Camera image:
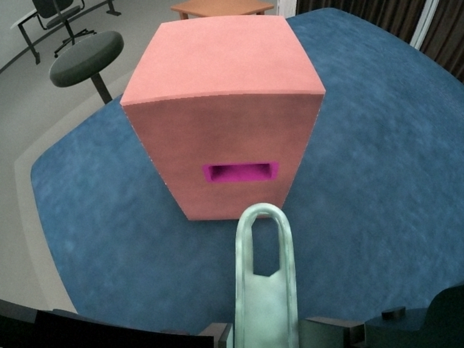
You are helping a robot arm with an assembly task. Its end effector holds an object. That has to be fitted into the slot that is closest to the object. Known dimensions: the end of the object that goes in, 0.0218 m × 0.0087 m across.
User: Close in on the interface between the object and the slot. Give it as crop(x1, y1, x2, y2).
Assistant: crop(140, 88, 400, 348)
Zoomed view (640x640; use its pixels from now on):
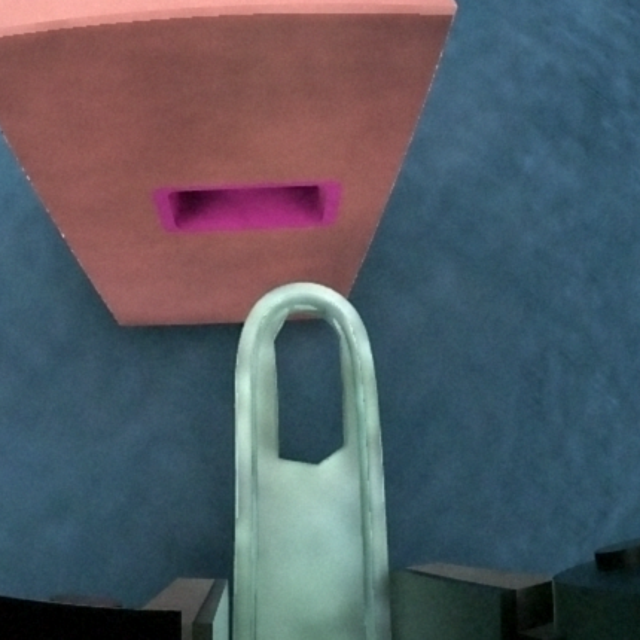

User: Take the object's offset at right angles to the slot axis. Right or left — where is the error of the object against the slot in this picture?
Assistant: Right

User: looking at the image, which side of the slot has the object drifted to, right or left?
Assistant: right

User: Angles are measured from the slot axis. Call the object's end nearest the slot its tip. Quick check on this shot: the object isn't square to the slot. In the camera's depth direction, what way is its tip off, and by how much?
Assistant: Away from the camera, 2°

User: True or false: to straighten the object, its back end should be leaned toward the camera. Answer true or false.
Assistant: false

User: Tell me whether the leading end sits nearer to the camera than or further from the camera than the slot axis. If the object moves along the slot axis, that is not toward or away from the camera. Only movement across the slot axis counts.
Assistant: further

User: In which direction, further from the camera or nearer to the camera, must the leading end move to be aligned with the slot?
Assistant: nearer

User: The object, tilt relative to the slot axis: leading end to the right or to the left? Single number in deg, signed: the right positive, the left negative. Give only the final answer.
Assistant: 1

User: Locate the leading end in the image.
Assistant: [299, 290]

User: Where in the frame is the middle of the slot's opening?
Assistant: [248, 208]

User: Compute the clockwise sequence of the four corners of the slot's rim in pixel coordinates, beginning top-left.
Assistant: [166, 191], [330, 184], [321, 223], [175, 229]

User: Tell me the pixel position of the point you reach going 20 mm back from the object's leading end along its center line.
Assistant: [306, 408]

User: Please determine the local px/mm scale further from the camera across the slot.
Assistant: 3.2

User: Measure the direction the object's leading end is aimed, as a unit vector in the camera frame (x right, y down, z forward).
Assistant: [0.00, -0.85, 0.53]

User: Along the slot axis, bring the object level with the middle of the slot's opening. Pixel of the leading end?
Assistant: [293, 231]

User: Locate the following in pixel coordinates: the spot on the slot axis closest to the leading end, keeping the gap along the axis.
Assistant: [252, 271]
